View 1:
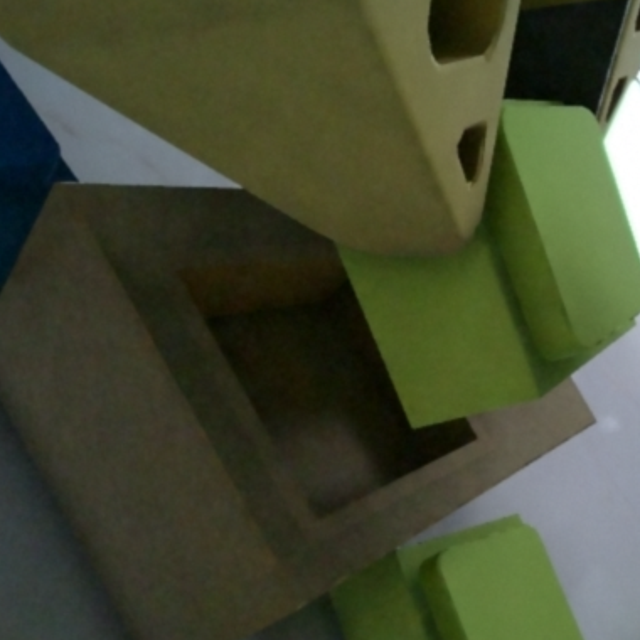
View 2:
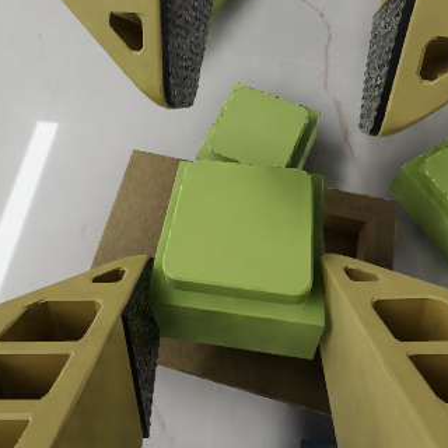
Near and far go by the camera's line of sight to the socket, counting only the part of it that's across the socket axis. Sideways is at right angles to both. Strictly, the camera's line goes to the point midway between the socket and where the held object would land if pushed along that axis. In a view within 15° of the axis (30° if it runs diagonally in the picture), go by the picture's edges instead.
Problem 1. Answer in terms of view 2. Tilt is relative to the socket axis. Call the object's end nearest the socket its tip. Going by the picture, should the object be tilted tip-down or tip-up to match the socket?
tip-up
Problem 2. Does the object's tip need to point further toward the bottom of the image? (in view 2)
No
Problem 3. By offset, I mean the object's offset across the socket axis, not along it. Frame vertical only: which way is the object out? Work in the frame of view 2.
Toward the bottom
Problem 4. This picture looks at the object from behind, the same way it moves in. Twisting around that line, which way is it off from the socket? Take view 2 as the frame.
Counterclockwise.
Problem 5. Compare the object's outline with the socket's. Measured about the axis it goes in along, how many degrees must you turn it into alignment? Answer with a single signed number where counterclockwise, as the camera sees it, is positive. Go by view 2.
-7 degrees
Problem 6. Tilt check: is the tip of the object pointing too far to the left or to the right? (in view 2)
left
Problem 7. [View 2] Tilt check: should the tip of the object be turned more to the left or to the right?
right
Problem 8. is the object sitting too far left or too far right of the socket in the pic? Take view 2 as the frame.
too far left
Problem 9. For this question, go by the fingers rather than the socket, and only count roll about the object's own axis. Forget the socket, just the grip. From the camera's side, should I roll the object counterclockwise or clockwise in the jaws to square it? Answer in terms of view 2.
counterclockwise
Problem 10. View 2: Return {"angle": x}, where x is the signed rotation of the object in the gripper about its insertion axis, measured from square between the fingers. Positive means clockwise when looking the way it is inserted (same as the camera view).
{"angle": 8}
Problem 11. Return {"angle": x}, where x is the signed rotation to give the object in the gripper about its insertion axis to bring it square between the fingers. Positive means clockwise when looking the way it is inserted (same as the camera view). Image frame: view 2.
{"angle": -8}
